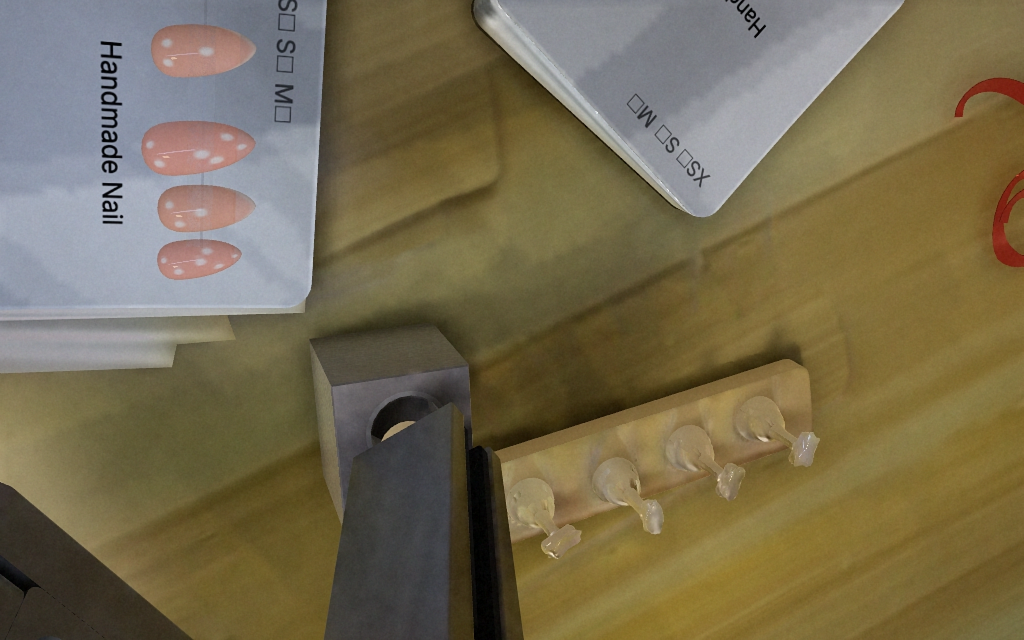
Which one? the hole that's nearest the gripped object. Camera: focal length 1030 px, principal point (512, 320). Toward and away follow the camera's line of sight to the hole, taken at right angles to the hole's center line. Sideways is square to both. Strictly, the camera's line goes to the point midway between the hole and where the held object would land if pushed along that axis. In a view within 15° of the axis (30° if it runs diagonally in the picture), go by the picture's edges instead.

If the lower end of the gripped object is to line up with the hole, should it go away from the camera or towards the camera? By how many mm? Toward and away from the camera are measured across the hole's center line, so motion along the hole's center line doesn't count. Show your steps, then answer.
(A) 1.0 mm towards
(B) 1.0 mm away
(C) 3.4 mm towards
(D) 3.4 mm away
Leading end at (406, 449), hole at (408, 431)
Gap along the axis ≈ 4.7 mm
Pushed straight in, it lands at (400, 440)
Its miss has a component of 4.5 px away from the camera
Scale that way ≈ 4.36 px/mm
Offset = 4.5 / 4.36 = 1.0 mm
So: A
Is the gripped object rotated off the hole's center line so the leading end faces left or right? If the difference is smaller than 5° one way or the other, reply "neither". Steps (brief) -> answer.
Leading end at (406, 449)
10 mm back along its center line: (427, 464)
If it were straight, that would be at (417, 470)
The difference has a component of 11.1 px right
At about 5.22 px/mm, that's 11.1 / 5.22 = 2.1 mm
Its rear end leans asin(2.1 / 10) = 12° that way, so its leading end points left
So: left
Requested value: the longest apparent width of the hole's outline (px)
76
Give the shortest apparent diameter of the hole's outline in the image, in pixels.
67
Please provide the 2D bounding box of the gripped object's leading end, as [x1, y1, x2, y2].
[378, 420, 433, 478]
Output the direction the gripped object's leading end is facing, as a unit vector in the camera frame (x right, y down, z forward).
[-0.50, -0.18, 0.85]
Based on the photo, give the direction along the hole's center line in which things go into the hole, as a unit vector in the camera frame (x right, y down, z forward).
[-0.32, -0.28, 0.91]
